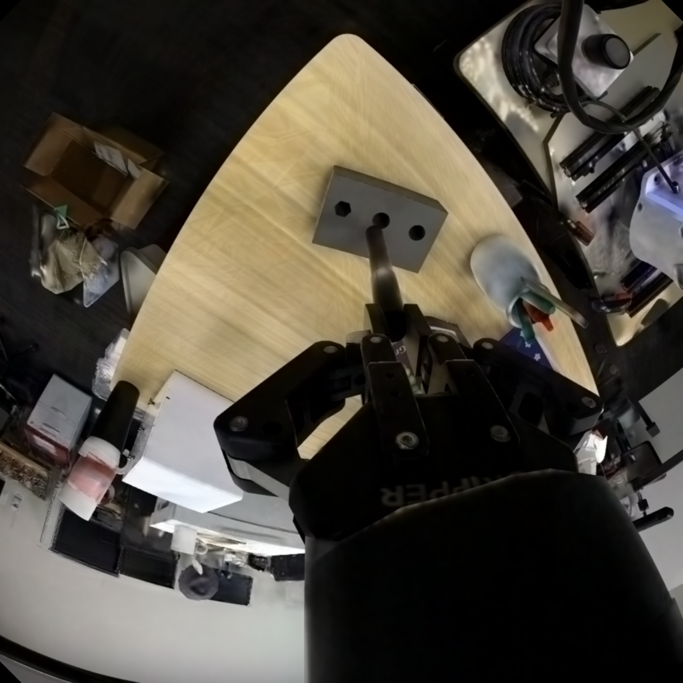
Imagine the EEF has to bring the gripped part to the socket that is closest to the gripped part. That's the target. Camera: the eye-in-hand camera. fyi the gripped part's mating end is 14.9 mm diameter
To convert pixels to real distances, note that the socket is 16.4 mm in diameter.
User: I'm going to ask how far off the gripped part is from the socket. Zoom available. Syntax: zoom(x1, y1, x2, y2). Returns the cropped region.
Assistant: zoom(310, 180, 410, 280)
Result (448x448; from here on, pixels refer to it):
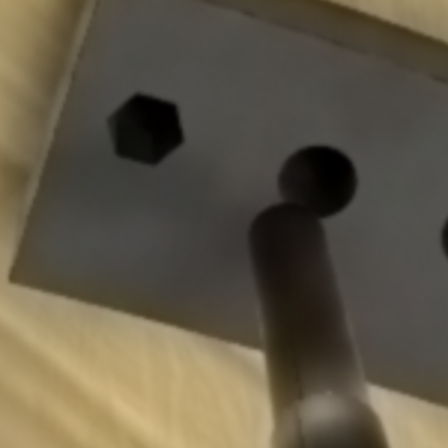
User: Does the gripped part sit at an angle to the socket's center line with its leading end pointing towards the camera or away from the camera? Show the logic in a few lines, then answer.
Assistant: If it were straight, the gripped part would be seen about 24° from end-on
It's seen about 22° from end-on
Its tail end leans 24 - 22 = 2° towards the camera, so its leading end points away from the camera
=> Away
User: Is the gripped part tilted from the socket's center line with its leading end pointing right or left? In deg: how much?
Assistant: Right, 1°
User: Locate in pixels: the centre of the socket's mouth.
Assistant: [317, 182]
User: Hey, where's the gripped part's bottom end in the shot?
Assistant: [286, 237]
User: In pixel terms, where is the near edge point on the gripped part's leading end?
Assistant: [276, 202]
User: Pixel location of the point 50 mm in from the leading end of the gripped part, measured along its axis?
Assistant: [309, 350]
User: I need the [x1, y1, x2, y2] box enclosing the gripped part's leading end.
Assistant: [247, 201, 325, 273]
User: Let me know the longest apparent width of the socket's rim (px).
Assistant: 80 px
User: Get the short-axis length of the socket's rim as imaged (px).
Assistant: 73 px
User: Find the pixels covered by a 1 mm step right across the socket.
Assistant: 4.9
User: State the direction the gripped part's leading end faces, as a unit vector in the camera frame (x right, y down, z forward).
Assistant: [0.01, -0.65, 0.76]
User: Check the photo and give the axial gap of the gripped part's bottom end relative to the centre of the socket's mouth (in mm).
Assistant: 22.9 mm
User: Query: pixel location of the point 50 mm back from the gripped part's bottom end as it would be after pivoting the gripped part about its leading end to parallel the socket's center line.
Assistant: [316, 360]
